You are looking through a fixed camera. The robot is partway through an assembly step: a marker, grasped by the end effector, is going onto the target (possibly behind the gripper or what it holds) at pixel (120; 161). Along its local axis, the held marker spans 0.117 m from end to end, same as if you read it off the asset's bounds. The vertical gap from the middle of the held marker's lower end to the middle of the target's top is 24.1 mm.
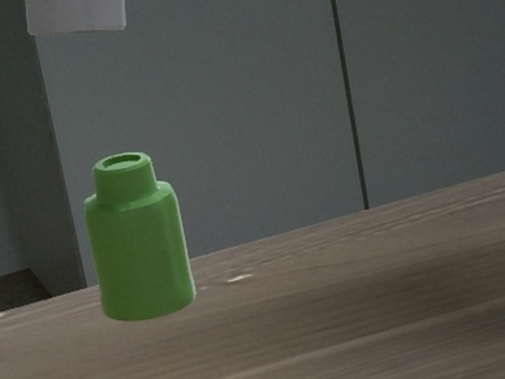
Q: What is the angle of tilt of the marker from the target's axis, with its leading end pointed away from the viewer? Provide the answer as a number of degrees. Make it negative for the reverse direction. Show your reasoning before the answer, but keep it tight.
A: If it were straight, the marker would be seen about 77° from end-on
It's seen about 91° from end-on
Its rear end leans 91 - 77 = 14° away from the viewer, so its leading end points toward the viewer
So: -14
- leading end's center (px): (77, 32)
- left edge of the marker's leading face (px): (27, 35)
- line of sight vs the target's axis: 74 deg
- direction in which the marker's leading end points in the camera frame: [0.06, 0.99, 0.11]
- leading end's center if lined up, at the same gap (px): (94, 30)
